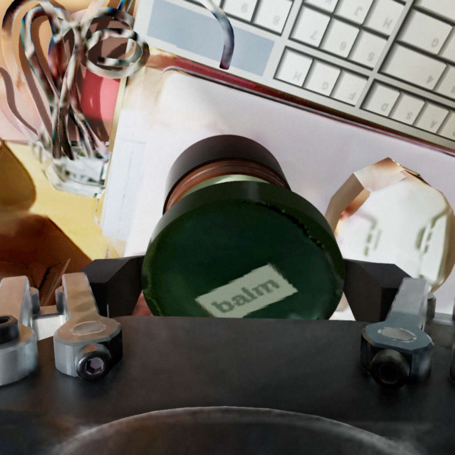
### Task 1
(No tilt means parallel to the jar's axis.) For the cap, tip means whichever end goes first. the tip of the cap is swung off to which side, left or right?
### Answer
right
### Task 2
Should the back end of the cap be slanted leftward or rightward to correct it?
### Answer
It should be slanted rightward.
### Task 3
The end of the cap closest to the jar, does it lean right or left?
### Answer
It leans right.
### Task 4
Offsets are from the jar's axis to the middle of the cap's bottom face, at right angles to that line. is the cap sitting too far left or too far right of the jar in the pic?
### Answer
too far right
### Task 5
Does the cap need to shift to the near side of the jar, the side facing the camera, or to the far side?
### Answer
far
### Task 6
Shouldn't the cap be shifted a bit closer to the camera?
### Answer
No
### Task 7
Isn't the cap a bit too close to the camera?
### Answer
Yes
